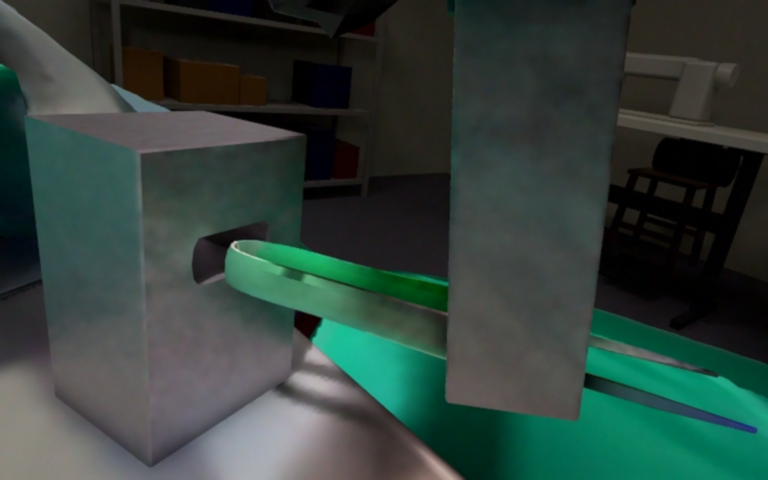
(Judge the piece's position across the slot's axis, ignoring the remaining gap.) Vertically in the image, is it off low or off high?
Low
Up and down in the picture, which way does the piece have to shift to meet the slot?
Up
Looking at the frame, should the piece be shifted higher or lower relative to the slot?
Higher
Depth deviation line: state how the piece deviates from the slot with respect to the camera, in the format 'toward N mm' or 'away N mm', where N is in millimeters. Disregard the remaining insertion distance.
toward 3.1 mm
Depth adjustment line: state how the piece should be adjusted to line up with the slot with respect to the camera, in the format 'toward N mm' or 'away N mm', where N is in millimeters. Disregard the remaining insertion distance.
away 3.1 mm
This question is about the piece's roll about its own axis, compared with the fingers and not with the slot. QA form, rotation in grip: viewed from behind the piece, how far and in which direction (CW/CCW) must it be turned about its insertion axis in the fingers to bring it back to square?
7° CCW
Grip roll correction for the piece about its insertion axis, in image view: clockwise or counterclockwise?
counterclockwise
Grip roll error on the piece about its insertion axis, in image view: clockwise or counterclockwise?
clockwise
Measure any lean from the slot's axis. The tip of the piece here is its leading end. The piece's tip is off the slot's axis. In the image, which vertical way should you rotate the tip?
Up
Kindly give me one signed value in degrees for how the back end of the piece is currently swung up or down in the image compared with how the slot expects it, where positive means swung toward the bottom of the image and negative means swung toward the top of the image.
-6°
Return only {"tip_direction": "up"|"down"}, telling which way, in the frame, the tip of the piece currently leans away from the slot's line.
{"tip_direction": "down"}
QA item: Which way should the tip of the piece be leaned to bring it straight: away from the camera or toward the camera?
The tip should be leaned 13° away from the camera.
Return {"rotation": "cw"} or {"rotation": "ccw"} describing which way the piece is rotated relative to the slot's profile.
{"rotation": "cw"}
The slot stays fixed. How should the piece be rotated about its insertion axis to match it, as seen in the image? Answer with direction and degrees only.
counterclockwise 8 degrees
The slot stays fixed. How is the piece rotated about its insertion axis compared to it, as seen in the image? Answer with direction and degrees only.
clockwise 8 degrees
